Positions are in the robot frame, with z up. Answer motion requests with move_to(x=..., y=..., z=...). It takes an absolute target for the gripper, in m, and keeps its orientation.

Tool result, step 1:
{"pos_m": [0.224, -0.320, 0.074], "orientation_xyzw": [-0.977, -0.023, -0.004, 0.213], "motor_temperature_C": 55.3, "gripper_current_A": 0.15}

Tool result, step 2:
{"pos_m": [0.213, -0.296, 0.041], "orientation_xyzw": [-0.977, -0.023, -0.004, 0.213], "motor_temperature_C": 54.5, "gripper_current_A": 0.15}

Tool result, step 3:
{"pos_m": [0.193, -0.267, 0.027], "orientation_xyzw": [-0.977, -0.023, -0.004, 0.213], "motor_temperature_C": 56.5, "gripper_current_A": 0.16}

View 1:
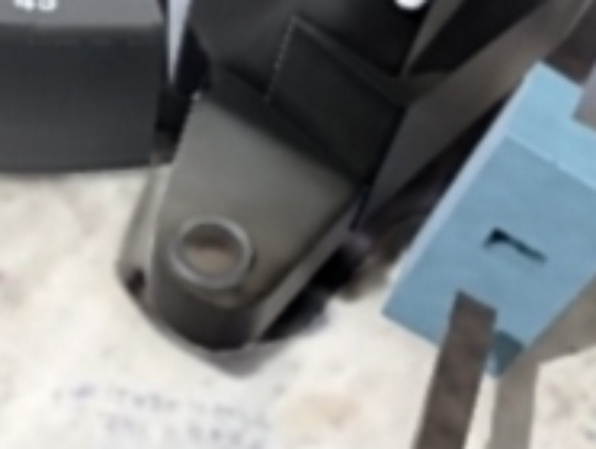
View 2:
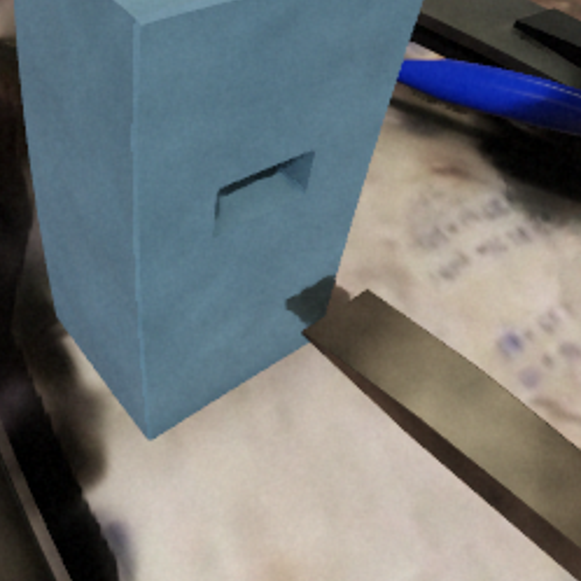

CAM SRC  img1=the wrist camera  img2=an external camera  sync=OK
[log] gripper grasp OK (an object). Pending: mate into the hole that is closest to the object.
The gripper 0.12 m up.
move_to(x=0.193, y=-0.267, z=0.147)
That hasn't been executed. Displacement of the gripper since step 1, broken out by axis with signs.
[-0.031, 0.053, -0.047]
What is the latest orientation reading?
[-0.977, -0.023, -0.004, 0.213]
